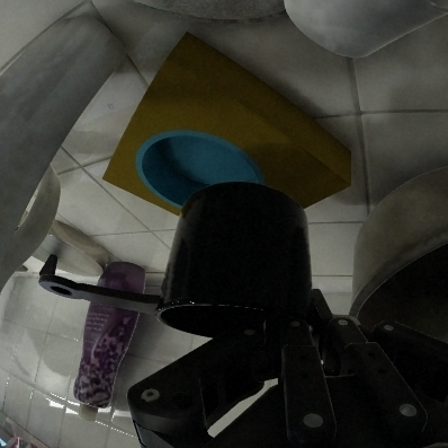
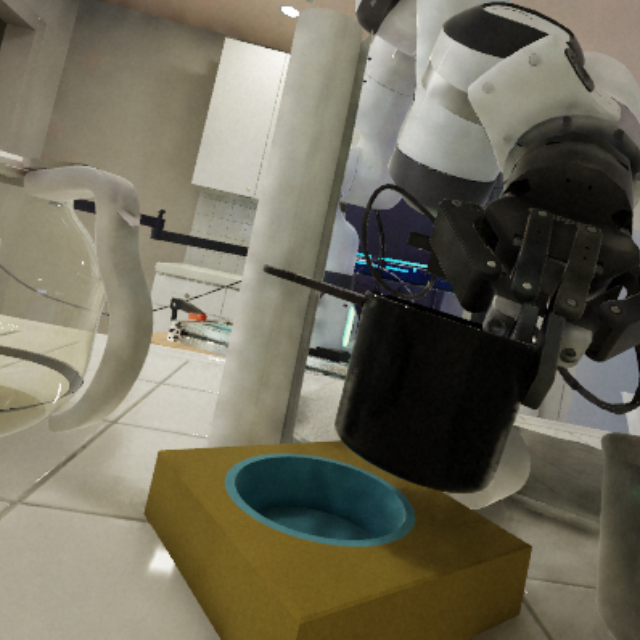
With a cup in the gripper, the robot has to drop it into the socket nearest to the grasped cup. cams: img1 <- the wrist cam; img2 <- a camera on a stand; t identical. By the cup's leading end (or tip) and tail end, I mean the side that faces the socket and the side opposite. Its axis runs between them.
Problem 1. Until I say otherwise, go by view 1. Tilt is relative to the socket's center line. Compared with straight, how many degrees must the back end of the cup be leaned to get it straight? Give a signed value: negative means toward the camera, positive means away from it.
+2°
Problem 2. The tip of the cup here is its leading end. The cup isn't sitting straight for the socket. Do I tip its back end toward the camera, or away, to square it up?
Away
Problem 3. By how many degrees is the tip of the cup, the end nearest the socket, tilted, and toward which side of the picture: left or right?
5° to the left
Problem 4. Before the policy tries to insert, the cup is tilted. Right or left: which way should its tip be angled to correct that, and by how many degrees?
Right, 5 degrees
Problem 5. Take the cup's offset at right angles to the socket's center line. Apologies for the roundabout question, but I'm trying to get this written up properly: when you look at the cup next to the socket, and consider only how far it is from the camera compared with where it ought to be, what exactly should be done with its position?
Move it farther from the camera
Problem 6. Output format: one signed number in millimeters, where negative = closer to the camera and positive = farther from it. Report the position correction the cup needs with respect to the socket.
11
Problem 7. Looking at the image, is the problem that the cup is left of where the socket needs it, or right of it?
It's right of it.
